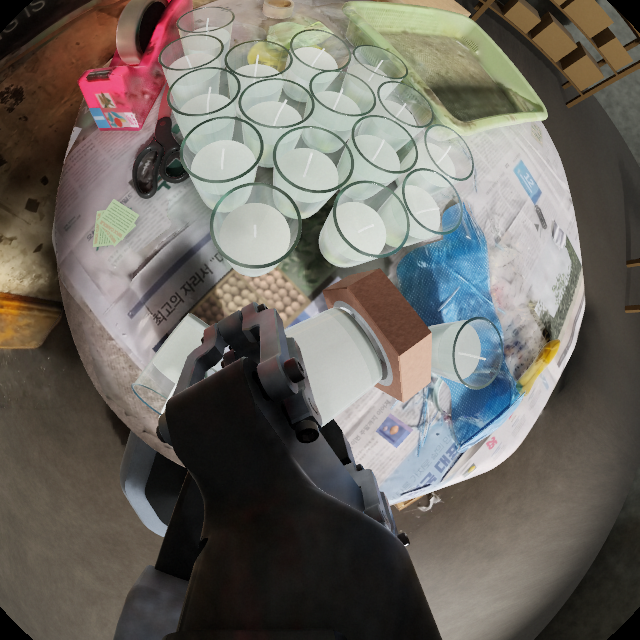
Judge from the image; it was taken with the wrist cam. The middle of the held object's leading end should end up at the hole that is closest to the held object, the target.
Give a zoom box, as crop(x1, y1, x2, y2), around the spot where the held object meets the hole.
crop(280, 200, 490, 410)
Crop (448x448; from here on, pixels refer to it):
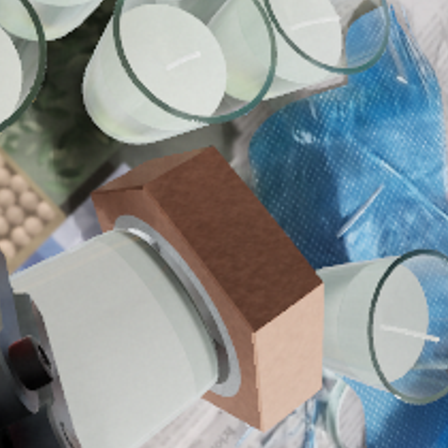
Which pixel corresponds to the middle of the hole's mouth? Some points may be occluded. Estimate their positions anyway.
(172, 308)
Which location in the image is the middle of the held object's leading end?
(165, 305)
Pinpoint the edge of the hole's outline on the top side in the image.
(124, 233)
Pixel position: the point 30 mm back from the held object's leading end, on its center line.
(78, 360)
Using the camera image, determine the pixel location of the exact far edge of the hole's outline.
(153, 320)
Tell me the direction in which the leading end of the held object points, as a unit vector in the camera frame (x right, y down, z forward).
[0.84, -0.50, 0.21]
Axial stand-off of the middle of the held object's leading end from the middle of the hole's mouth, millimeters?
9.3 mm
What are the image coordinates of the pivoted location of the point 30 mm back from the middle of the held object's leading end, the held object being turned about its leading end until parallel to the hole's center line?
(78, 361)
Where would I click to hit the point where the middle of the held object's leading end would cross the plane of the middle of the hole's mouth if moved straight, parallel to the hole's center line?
(191, 289)
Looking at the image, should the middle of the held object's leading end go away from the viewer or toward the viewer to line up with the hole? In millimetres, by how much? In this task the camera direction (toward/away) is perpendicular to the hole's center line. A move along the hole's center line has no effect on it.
Unclear from this view: probably between 21.0 mm away and 32.0 mm away. I'd look again from closer, or from another side.
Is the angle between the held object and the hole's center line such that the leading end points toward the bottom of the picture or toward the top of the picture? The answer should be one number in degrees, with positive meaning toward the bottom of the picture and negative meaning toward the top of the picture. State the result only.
+0.2
